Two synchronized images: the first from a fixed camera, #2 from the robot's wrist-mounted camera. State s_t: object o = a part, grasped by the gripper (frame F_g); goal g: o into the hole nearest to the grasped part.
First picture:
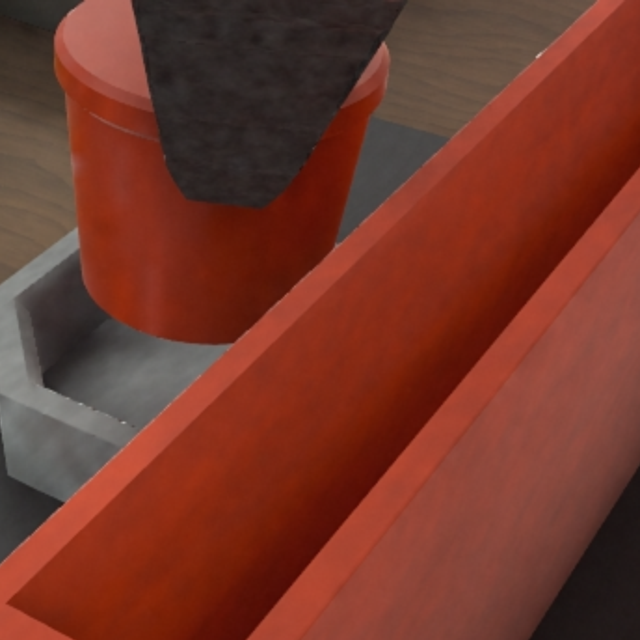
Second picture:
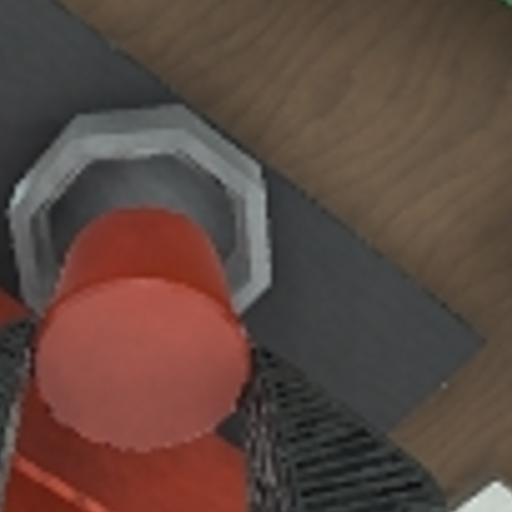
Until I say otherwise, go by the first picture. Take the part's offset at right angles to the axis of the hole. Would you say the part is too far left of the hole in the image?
No
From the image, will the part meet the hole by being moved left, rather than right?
Yes
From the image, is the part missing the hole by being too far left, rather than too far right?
No
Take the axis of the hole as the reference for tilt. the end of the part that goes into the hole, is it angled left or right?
left
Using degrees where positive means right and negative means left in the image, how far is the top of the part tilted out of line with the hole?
4°
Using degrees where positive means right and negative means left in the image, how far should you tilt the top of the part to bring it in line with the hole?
-4°
